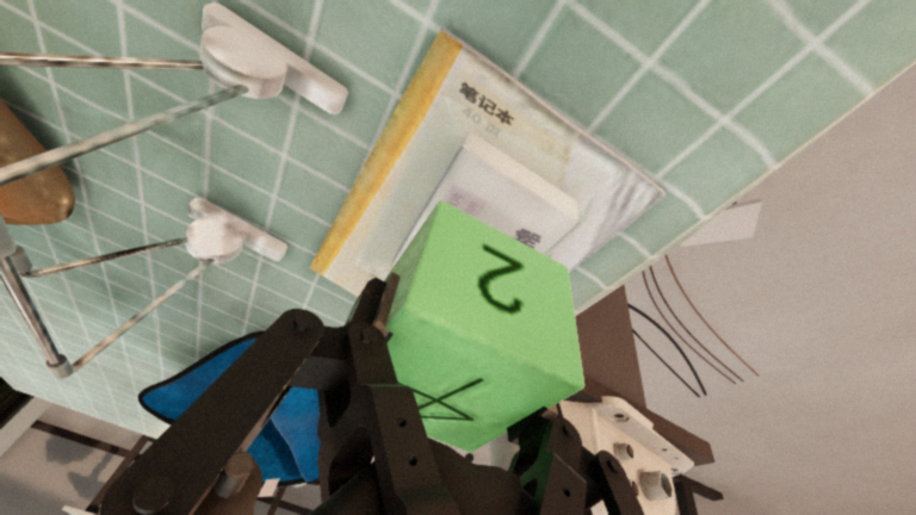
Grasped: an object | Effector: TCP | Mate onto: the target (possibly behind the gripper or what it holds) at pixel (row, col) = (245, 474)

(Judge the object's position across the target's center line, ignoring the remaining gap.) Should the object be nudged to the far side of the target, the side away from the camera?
Yes

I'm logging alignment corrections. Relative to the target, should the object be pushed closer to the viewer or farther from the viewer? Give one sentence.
It should be pushed farther from the viewer.

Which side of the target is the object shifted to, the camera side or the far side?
The camera side, 11.8 mm.

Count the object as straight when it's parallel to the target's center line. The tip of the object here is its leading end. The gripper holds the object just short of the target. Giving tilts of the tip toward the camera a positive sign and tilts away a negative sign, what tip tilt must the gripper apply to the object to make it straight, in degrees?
+5.0°

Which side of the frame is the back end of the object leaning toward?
Right

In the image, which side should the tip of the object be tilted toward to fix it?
Right

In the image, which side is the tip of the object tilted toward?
Left

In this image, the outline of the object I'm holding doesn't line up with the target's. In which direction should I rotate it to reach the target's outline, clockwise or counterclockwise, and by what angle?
Counterclockwise, 2.7°.
